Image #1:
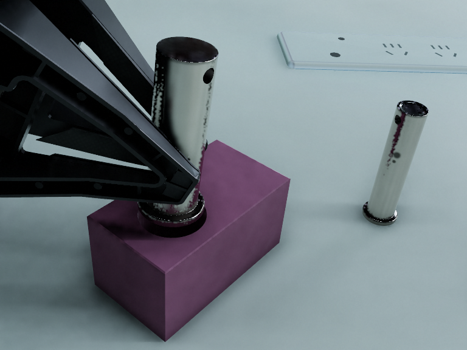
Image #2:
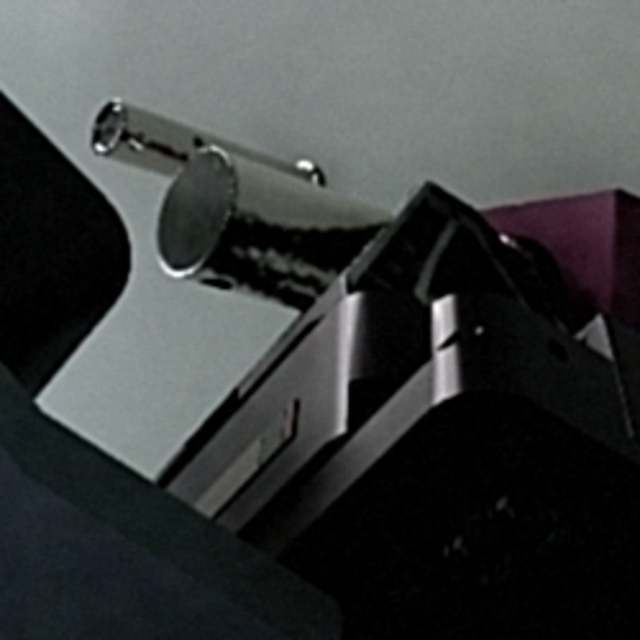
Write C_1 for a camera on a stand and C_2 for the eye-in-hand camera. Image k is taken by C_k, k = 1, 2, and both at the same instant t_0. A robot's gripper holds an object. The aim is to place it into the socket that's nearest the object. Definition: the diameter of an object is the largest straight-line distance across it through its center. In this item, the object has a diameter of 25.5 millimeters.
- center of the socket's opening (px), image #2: (505, 306)
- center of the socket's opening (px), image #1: (172, 213)
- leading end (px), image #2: (492, 306)
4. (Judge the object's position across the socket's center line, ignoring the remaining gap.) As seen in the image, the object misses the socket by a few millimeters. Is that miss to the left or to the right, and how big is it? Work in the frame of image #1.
To the left, 1 mm
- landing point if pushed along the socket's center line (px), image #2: (505, 310)
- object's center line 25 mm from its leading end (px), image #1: (176, 152)
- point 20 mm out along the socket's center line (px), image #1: (172, 172)
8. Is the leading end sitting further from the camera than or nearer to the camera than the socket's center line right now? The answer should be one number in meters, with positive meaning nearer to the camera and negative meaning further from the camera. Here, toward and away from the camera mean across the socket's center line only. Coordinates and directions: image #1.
0.000
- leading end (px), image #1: (170, 205)
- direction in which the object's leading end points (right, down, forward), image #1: [-0.15, 0.80, 0.58]
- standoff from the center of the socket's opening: 0.004 m
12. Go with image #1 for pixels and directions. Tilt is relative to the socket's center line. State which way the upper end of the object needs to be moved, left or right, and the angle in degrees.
Left, 4 degrees
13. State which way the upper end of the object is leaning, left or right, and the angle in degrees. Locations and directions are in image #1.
Right, 4 degrees
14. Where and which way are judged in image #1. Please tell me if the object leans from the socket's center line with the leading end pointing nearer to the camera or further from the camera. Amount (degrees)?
nearer, 2°
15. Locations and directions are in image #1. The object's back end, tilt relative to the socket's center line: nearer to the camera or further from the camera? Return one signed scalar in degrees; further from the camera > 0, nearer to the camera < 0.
2
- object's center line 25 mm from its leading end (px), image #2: (390, 274)
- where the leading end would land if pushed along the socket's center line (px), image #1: (170, 213)
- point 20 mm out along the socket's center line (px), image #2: (432, 284)
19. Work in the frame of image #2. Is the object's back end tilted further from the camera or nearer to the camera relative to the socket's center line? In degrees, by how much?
further, 5°
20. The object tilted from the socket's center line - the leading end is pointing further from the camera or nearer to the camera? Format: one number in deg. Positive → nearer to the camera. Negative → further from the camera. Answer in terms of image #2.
5
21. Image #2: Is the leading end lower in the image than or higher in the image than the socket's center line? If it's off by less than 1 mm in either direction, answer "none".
none
